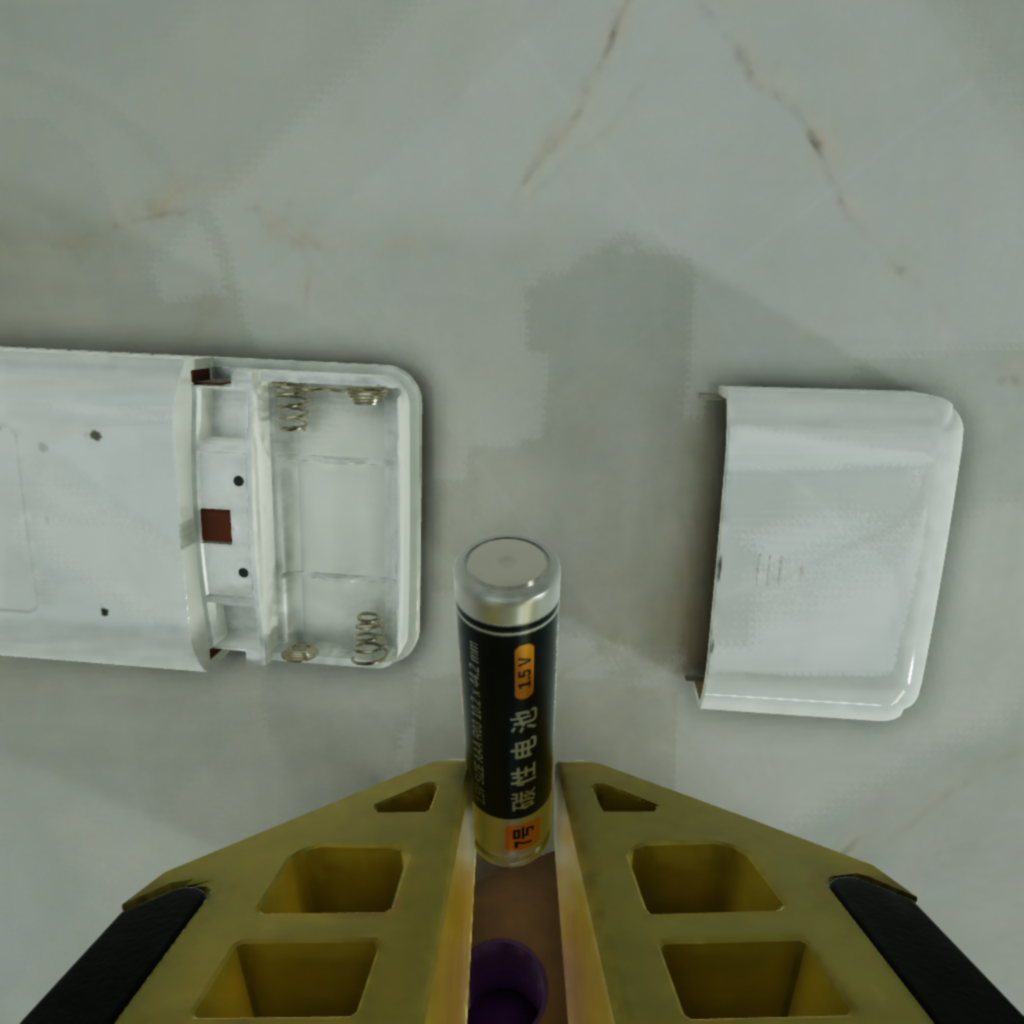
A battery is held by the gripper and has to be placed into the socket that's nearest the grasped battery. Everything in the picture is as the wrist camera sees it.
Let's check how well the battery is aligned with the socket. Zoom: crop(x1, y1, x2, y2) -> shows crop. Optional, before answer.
crop(230, 544, 710, 1024)
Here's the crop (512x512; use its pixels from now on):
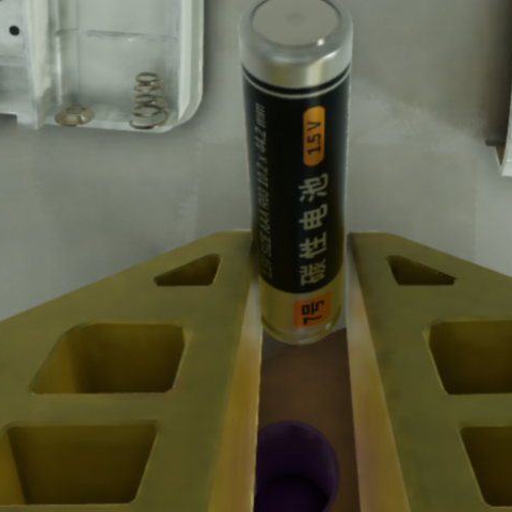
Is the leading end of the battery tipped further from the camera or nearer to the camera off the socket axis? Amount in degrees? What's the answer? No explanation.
nearer, 1°
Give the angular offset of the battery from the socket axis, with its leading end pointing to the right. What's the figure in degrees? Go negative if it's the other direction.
-1
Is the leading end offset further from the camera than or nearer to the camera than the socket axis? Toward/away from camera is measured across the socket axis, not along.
further
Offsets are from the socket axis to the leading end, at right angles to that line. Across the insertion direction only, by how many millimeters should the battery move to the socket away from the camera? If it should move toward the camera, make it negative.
-7.6 mm
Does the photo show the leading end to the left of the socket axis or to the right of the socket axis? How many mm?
right, 2.2 mm
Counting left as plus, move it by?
2.2 mm
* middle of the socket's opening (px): (288,474)
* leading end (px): (299,312)
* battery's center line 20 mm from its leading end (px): (297,202)
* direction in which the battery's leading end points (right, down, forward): [0.01, 0.83, 0.56]
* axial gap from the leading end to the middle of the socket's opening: 24.6 mm
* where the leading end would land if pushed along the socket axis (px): (302,412)
